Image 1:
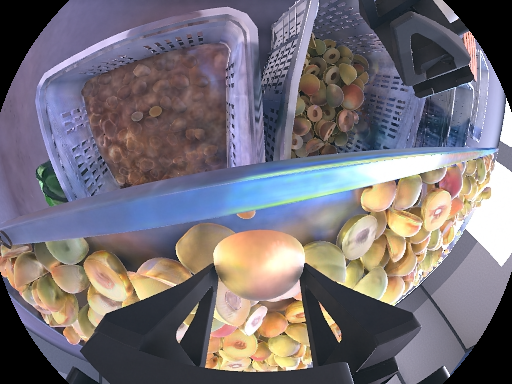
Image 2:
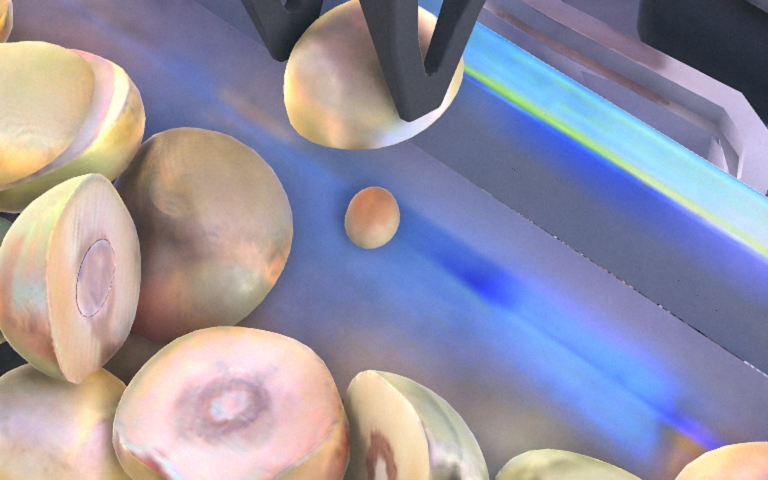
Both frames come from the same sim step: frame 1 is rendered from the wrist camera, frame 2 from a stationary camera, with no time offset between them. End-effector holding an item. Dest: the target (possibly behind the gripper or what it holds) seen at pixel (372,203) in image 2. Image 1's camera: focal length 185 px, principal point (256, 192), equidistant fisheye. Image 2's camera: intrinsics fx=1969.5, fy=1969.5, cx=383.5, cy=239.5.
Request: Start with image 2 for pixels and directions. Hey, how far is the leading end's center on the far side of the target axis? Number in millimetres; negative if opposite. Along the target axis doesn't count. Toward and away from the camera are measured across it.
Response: 4.9
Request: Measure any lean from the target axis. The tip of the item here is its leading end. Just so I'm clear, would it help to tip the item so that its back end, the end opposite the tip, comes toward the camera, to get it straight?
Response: Yes
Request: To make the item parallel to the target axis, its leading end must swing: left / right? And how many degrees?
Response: left, 14 degrees
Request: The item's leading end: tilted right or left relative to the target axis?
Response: right
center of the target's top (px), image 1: (246, 213)
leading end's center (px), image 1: (259, 258)
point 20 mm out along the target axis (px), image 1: (251, 229)
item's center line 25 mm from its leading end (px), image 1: (260, 296)
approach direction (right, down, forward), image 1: [-0.24, -0.50, 0.83]
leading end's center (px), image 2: (374, 85)
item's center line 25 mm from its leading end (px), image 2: (353, 25)
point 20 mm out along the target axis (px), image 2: (371, 164)
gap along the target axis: 52.3 mm
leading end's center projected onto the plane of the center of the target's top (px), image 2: (376, 191)
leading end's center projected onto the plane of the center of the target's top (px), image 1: (243, 209)
